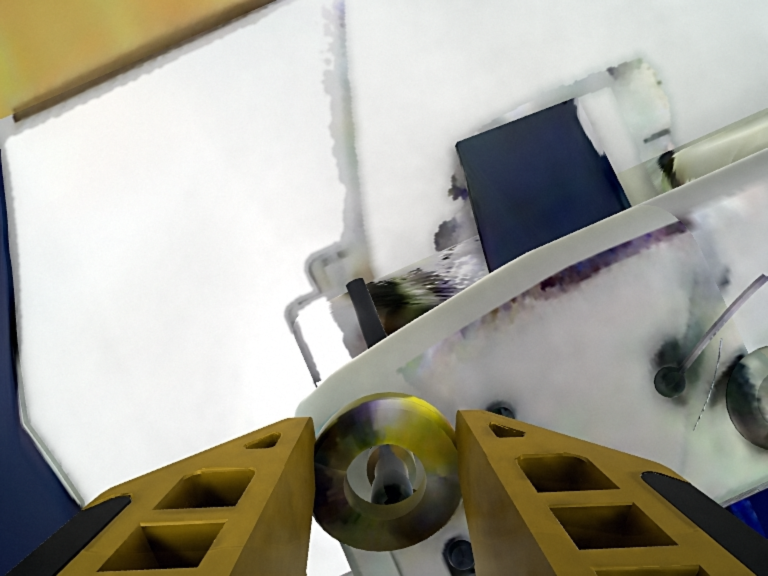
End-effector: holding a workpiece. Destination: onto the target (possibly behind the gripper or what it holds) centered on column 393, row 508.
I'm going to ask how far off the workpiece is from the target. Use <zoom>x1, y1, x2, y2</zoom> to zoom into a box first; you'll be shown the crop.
<zoom>240, 280, 530, 570</zoom>
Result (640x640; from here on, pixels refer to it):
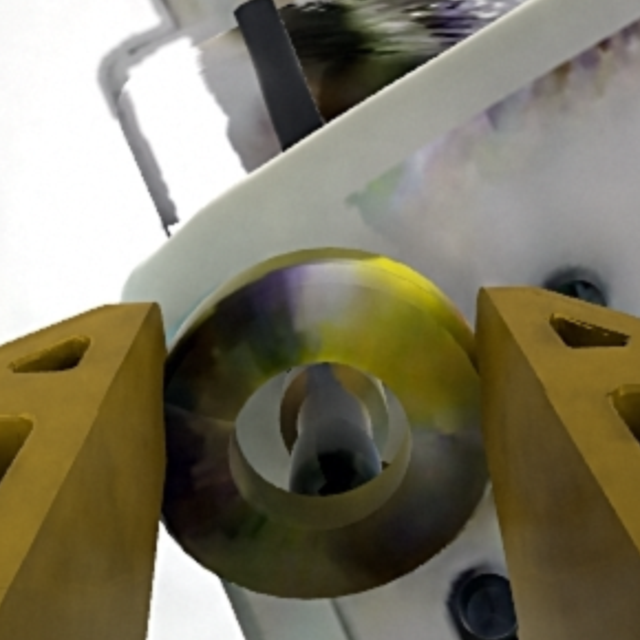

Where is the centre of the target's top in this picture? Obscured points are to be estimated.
(337, 505)

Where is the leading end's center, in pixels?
(317, 414)

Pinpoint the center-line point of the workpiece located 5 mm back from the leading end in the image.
(317, 443)

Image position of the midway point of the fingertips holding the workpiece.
(320, 338)

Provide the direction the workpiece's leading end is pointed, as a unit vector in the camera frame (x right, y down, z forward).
[-0.01, -0.16, 0.99]

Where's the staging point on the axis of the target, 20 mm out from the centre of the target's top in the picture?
(341, 609)

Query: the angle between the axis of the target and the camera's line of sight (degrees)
25

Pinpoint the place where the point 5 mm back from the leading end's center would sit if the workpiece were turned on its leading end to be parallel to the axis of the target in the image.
(316, 434)

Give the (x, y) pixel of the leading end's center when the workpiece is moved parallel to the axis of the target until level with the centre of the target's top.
(317, 378)

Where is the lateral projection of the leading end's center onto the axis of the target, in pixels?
(339, 554)

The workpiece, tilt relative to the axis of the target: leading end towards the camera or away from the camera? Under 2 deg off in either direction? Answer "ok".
Towards

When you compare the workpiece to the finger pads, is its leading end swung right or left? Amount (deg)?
0 deg

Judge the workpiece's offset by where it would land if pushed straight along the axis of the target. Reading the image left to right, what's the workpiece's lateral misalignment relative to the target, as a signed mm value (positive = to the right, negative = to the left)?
-2 mm

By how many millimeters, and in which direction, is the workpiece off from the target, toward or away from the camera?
14 mm toward the camera

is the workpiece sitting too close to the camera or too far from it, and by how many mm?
too close to the camera, 14 mm

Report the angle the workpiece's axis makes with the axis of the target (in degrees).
11
